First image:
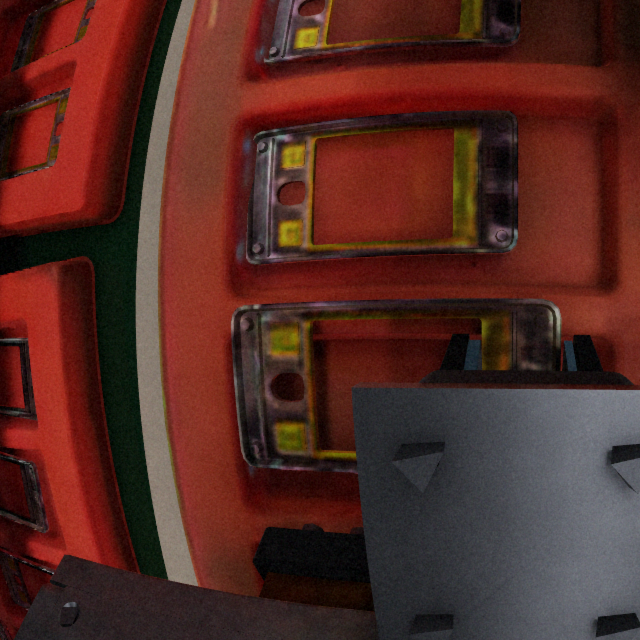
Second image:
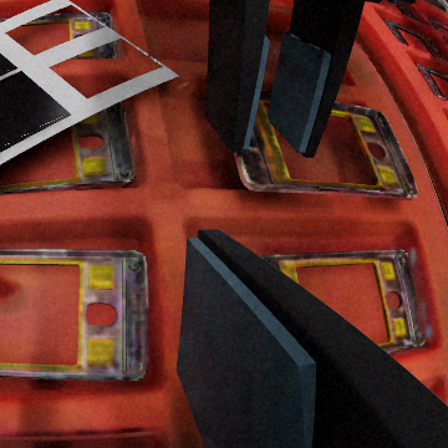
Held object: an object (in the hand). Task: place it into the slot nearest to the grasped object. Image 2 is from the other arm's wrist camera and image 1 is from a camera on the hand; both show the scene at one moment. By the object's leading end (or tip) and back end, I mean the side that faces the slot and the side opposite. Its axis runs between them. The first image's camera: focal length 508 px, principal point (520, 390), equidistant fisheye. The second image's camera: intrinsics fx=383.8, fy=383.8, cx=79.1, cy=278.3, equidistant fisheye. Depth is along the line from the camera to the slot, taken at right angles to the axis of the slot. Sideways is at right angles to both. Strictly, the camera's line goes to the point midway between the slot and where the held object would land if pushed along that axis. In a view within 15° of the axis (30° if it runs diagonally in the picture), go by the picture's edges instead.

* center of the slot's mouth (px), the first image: (409, 434)
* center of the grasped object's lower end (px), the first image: (387, 386)
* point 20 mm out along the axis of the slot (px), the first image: (395, 453)
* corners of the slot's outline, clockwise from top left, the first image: (227, 334), (615, 332), (604, 529), (247, 516)
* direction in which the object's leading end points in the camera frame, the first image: [0.00, -0.18, 0.98]
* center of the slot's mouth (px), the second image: (294, 133)
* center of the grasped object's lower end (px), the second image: (325, 146)
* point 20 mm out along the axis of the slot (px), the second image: (312, 106)
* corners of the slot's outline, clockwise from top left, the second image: (155, 74), (363, 99), (406, 199), (180, 190)
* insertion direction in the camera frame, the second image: [0.02, 0.30, 0.96]
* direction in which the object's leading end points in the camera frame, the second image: [0.01, 0.29, 0.96]
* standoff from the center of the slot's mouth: 14.8 mm
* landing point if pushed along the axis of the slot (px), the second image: (310, 164)
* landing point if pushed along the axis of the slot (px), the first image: (399, 378)
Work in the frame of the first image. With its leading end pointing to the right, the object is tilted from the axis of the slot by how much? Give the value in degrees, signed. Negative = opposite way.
0
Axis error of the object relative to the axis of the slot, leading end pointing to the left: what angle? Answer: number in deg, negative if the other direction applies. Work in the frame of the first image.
0
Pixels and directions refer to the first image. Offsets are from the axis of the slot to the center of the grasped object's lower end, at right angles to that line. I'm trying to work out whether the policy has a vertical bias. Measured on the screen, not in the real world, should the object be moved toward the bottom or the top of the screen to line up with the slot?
Bottom
